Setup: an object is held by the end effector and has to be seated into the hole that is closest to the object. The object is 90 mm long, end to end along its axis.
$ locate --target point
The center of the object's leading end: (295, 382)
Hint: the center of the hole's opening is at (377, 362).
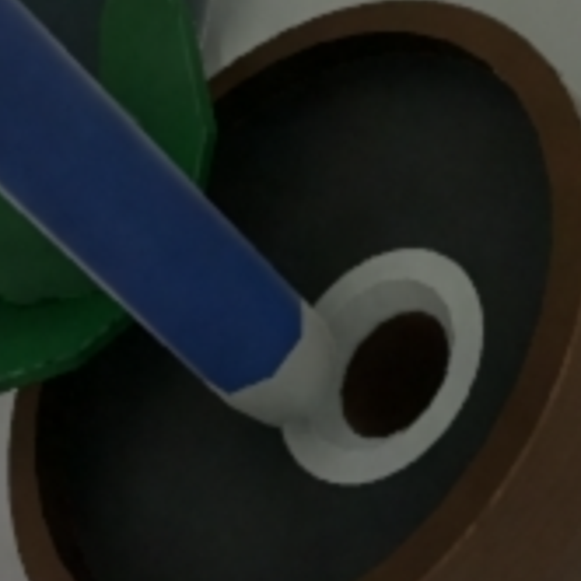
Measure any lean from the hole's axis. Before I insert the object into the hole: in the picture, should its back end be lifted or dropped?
Dropped

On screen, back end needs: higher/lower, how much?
Lower, 9°

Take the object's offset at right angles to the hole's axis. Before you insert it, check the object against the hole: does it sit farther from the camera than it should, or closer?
Farther

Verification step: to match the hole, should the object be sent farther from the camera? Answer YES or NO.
NO
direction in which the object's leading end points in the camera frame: [0.48, 0.62, 0.62]
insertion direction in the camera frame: [0.57, 0.49, 0.66]
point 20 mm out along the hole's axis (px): (228, 263)
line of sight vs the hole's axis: 45°
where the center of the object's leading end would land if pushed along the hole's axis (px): (321, 398)
